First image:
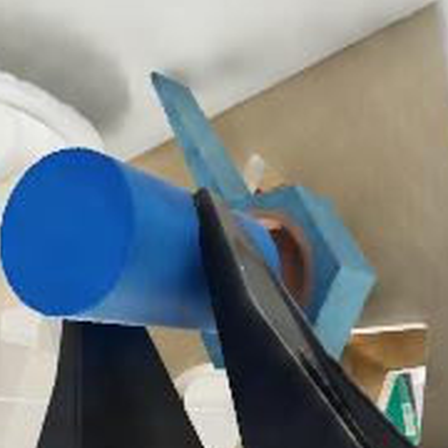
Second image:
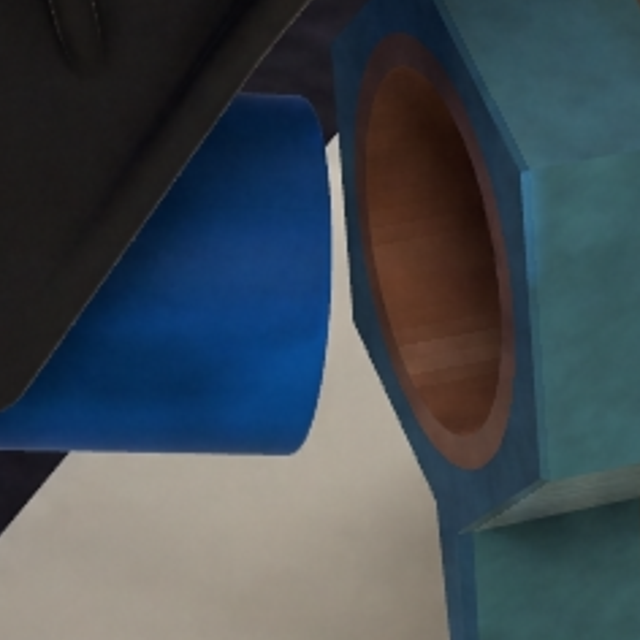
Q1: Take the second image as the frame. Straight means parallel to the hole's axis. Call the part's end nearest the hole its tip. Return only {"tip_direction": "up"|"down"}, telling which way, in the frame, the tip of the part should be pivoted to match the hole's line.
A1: {"tip_direction": "up"}

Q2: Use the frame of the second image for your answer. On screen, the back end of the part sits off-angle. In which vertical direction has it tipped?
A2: Up

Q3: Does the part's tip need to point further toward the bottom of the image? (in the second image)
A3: No

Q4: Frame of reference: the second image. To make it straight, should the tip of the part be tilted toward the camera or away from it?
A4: The tip should be tilted 6° away from the camera.
